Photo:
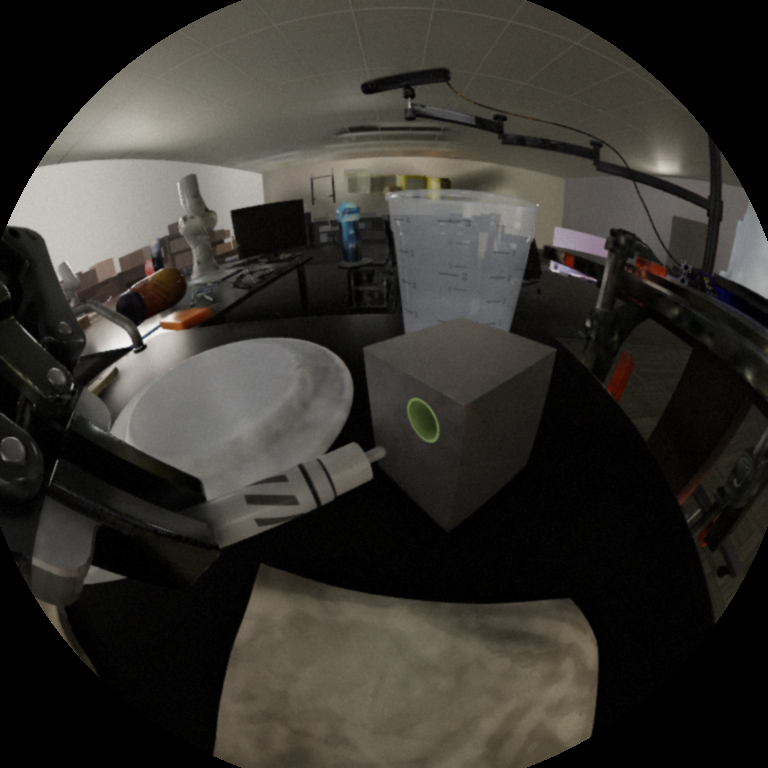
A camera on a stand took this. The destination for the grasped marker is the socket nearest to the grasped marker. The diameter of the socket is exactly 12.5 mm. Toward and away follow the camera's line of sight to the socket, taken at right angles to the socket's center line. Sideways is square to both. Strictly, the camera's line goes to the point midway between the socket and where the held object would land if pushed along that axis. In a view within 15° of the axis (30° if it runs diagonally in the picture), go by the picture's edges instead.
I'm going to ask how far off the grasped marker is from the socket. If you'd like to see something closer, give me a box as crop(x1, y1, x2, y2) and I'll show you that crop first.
crop(210, 290, 470, 550)
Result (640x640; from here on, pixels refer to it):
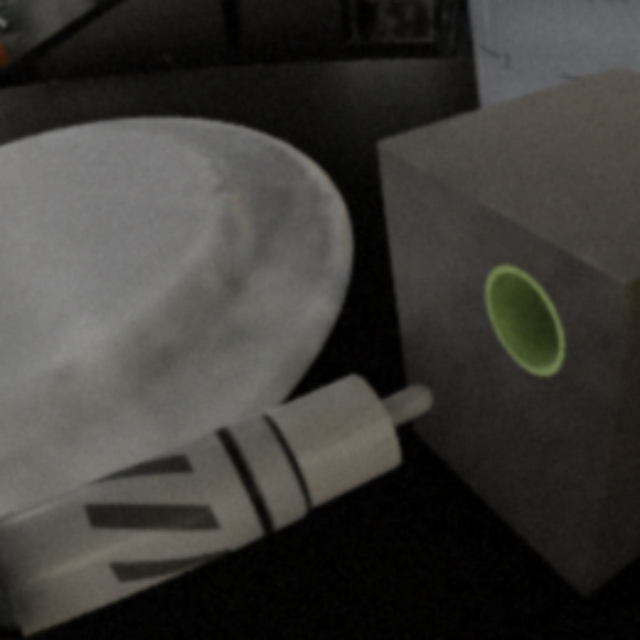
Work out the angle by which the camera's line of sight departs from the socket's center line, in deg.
59 degrees
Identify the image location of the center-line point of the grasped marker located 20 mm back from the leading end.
[267, 470]
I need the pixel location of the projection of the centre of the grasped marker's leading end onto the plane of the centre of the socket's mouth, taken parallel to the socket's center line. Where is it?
[526, 342]
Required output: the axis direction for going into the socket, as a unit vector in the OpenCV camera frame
[0.82, -0.34, 0.45]
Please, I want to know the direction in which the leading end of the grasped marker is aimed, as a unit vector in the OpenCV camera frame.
[0.83, -0.32, 0.45]
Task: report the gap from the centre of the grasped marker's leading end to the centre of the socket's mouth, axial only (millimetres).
13.9 mm
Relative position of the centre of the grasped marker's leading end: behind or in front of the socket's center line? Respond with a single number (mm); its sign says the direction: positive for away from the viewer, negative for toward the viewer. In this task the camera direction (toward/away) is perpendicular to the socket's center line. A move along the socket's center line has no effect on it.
+1.7
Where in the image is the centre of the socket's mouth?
[523, 321]
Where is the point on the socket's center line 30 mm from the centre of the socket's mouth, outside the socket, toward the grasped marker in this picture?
[294, 436]
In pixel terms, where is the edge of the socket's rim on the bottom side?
[547, 367]
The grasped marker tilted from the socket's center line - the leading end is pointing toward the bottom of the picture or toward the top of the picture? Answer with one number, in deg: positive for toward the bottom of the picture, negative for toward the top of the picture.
+1
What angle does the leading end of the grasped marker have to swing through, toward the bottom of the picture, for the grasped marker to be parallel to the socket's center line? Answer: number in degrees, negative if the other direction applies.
-1
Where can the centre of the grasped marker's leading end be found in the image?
[430, 393]
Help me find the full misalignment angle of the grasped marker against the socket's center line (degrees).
1 degree
